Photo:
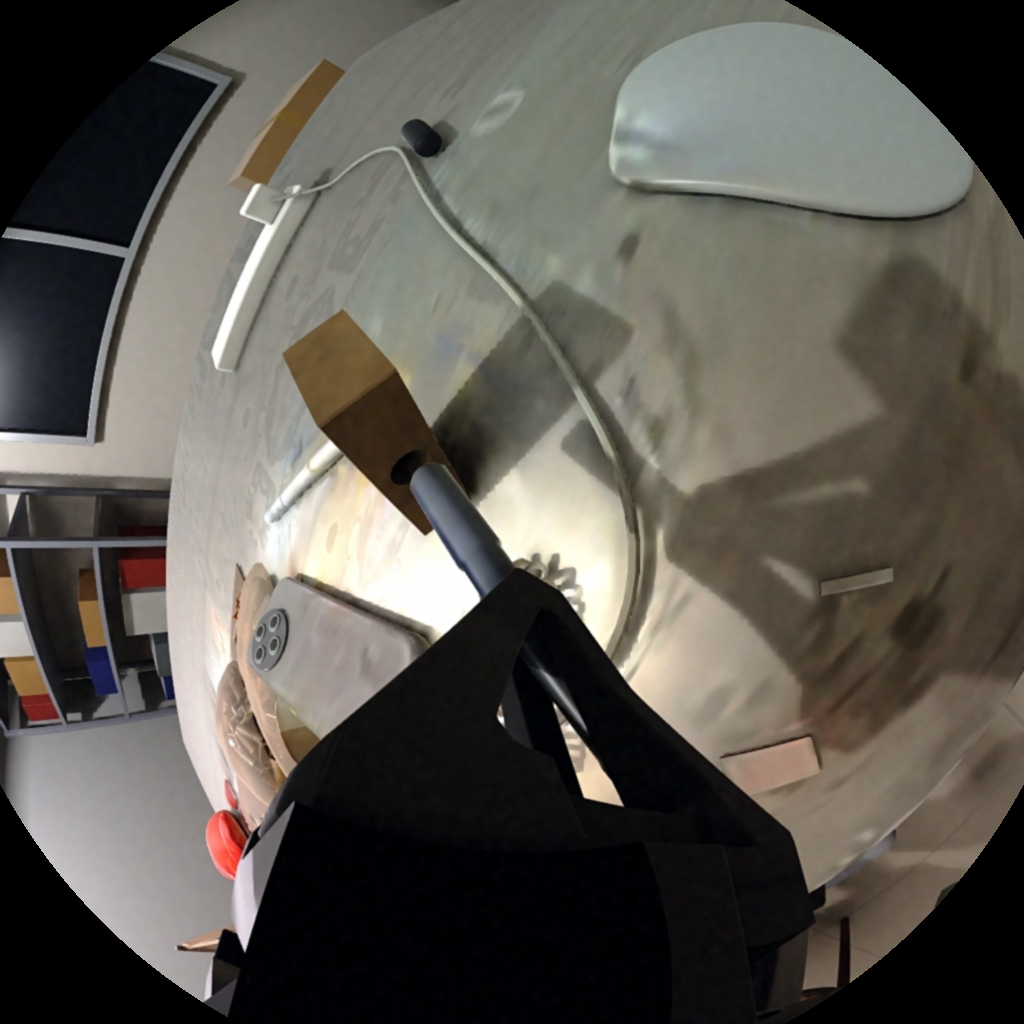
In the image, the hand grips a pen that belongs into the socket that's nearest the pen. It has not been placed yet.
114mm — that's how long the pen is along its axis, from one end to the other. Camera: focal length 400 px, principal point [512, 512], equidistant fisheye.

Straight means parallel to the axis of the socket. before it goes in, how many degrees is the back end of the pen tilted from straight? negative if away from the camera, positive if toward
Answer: +6°

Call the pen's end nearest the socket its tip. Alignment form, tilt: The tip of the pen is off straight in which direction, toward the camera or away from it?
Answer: The tip is off straight by 6° away from the camera.

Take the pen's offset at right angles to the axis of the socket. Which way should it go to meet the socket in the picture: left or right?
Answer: Left

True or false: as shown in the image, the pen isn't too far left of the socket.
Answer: True

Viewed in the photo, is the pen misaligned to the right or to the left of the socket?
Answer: Right

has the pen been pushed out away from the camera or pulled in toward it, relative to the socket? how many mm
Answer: pulled in toward the camera, 3 mm

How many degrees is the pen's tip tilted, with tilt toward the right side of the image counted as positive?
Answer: 3°

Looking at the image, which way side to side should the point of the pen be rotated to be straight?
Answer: Left

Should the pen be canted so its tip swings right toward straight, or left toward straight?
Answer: Left
